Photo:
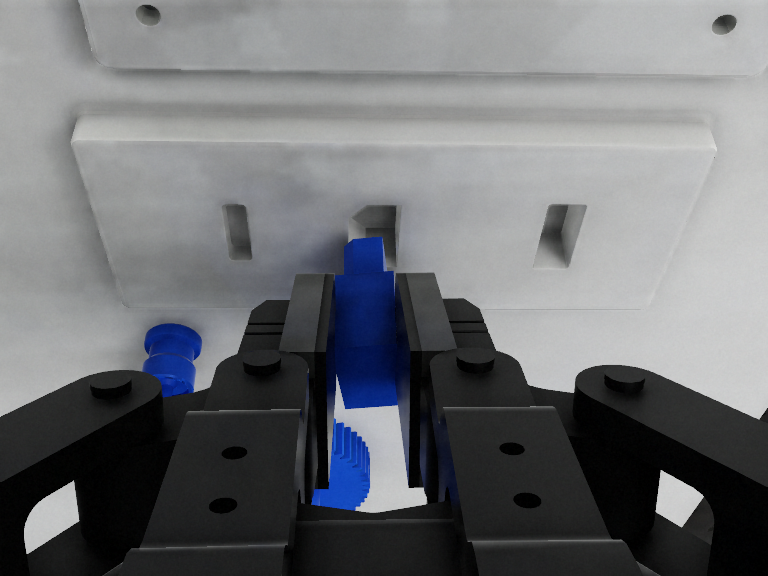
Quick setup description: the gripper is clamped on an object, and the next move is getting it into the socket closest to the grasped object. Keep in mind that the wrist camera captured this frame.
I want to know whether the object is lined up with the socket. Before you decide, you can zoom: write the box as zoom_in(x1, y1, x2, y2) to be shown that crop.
zoom_in(220, 160, 480, 420)
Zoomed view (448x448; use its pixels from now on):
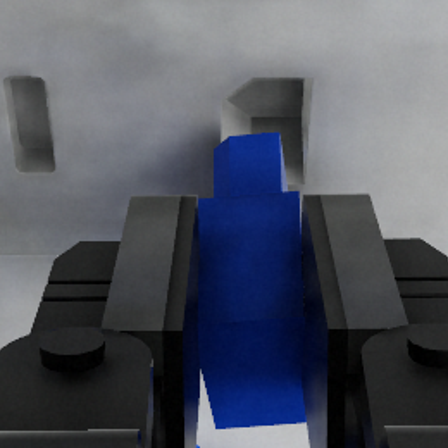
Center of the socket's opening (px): (265, 134)
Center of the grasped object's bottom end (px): (253, 181)
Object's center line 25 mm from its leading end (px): (257, 362)
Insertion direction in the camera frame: [-0.02, -0.79, 0.62]
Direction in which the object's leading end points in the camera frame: [-0.03, -0.79, 0.61]
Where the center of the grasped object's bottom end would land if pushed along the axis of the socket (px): (253, 154)
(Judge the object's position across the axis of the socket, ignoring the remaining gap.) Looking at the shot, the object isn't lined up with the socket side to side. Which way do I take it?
Right
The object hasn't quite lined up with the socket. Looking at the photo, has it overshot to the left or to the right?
It has overshot to the left.
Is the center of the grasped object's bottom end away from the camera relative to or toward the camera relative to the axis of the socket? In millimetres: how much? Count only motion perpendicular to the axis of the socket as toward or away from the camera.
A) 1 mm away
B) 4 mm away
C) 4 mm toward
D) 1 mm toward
B
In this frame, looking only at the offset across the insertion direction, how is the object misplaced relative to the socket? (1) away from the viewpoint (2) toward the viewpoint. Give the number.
1
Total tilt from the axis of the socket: 1°
